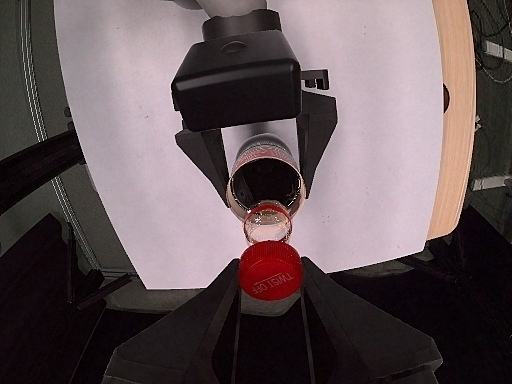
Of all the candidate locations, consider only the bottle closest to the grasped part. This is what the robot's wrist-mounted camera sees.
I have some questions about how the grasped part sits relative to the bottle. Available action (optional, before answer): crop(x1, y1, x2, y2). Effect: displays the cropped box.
crop(200, 180, 330, 310)
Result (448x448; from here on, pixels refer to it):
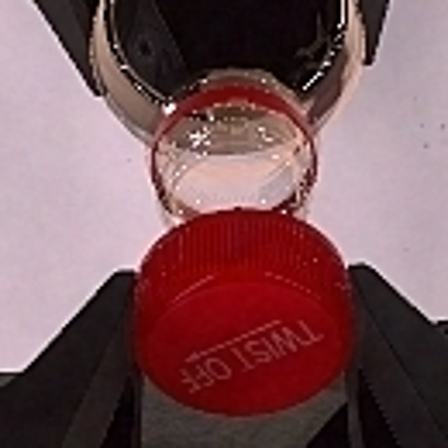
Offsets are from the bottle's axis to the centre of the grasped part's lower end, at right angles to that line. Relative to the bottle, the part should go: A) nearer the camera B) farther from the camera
B
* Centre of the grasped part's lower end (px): (242, 288)
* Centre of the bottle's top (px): (235, 209)
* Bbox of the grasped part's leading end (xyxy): [136, 205, 347, 359]
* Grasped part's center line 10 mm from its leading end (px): (243, 339)
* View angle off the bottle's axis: 37 degrees
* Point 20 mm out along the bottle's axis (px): (239, 289)
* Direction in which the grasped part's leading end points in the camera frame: [0.02, -0.43, 0.90]
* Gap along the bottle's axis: 24.7 mm
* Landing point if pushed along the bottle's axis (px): (236, 188)
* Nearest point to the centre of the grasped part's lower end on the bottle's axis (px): (240, 311)
